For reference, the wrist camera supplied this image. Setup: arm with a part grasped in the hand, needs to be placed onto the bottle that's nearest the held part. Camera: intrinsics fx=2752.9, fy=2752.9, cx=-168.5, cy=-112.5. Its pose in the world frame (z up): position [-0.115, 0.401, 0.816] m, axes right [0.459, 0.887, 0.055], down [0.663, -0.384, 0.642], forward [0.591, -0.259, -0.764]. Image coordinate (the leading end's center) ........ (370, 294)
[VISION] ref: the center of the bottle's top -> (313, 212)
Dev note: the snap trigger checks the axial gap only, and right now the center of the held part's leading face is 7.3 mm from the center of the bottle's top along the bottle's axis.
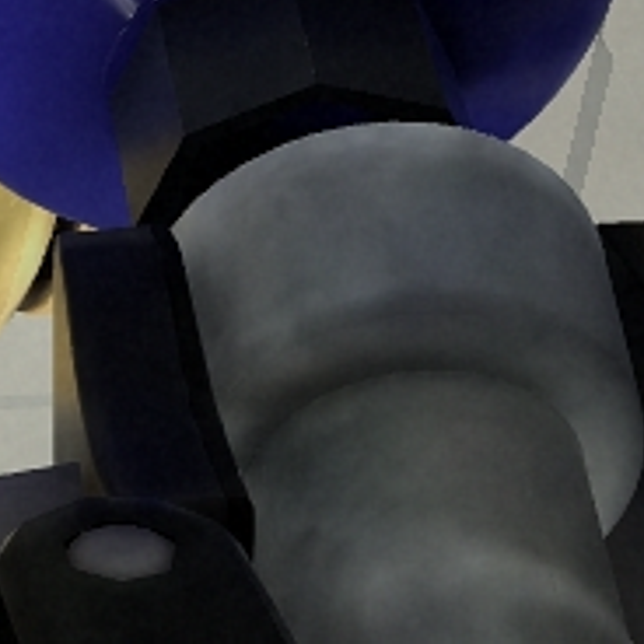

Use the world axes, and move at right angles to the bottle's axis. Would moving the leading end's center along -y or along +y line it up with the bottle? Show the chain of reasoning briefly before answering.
Move right ≈ -2.1 mm, along [0.19, 0.98, 0.00]
Move farther from the camera ≈ -0.1 mm, along [0.98, -0.19, 0.00]
y: -2.1 × 0.98 + -0.1 × -0.19 = -2.0 mm
=> -y

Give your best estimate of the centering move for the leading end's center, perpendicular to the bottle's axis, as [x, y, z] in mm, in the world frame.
[-0.5, -2.0, 0.0]

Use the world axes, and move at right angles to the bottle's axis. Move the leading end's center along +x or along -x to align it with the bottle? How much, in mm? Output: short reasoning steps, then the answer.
Move right ≈ -2.1 mm, along [0.19, 0.98, 0.00]
Move farther from the camera ≈ -0.1 mm, along [0.98, -0.19, 0.00]
x: -2.1 × 0.19 + -0.1 × 0.98 = -0.5 mm
=> 0.5 mm -x

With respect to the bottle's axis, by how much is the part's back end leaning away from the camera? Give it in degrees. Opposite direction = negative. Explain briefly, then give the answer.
Leading end at (370, 294)
20 mm back along its center line: (434, 546)
If it were straight, that would be at (444, 566)
The difference has a component of 20.0 px closer to the camera
At about 10.66 px/mm, that's 20.0 / 10.66 = 1.9 mm
Its back end leans asin(1.9 / 20) = 5° that way, so its leading end points farther from the camera
=> -5

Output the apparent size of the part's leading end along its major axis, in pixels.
463

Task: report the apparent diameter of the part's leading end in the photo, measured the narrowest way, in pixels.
328

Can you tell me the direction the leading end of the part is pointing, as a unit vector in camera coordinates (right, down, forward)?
[-0.02, -0.57, 0.82]

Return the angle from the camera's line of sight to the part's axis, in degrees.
45

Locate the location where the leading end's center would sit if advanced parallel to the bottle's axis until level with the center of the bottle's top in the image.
(346, 206)

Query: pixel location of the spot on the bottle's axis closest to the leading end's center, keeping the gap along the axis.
(336, 300)
